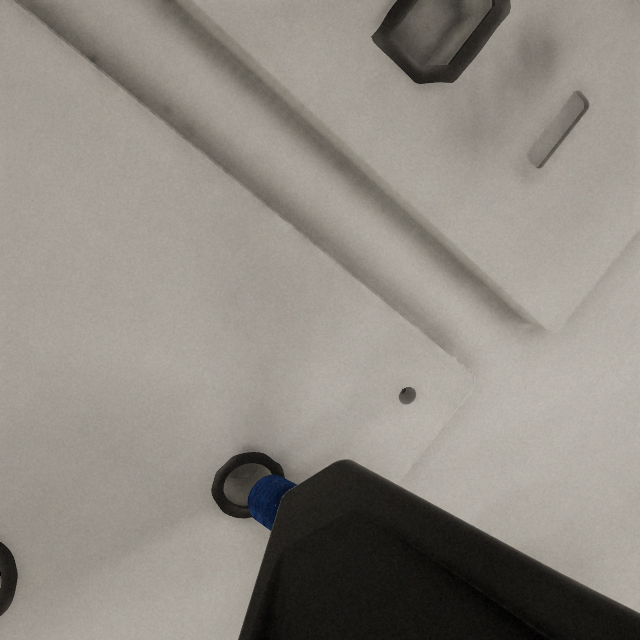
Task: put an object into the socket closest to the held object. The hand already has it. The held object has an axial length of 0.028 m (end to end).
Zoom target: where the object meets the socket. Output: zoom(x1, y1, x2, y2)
zoom(210, 440, 330, 560)
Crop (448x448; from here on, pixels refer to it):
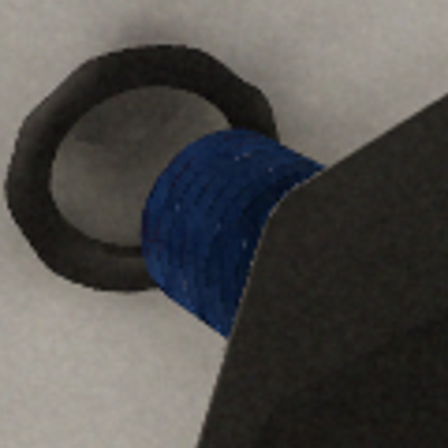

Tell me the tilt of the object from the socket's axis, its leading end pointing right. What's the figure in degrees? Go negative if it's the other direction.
-18.4

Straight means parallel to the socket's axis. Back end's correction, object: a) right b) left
b

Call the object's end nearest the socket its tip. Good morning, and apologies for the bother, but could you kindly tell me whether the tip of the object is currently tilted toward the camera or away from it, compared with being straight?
Away

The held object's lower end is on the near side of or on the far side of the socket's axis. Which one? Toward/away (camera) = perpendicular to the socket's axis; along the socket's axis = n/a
far side

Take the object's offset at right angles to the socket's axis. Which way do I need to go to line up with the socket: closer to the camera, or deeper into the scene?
Closer to the camera.

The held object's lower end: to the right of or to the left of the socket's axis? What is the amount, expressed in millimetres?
right, 2 mm

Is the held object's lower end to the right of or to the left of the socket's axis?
right

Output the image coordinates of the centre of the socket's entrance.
(146, 172)

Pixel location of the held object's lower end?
(219, 217)

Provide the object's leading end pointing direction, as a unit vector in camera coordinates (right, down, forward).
[-0.50, 0.05, 0.87]

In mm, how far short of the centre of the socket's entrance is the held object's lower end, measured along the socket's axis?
4 mm

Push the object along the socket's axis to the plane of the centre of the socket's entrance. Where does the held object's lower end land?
(204, 173)

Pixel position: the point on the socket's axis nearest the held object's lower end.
(159, 216)
